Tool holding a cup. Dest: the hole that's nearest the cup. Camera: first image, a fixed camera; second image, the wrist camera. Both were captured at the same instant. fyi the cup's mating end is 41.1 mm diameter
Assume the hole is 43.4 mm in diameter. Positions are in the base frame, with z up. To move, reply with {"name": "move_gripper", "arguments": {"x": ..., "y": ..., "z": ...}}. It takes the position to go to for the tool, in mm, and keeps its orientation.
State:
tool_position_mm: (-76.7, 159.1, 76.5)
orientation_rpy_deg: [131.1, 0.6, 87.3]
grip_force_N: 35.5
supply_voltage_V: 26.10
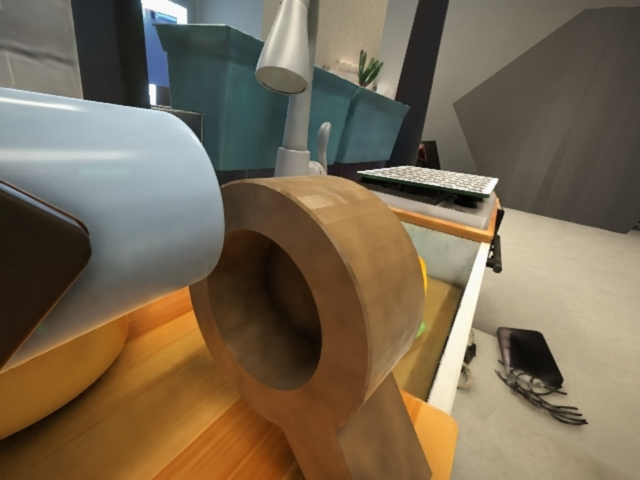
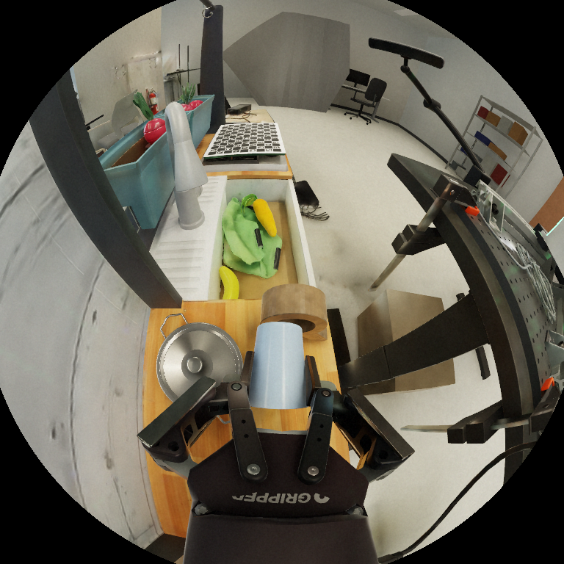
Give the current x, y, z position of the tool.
(-76.7, 159.1, 76.5)

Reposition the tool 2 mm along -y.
{"name": "move_gripper", "arguments": {"x": -76.7, "y": 157.1, "z": 76.5}}
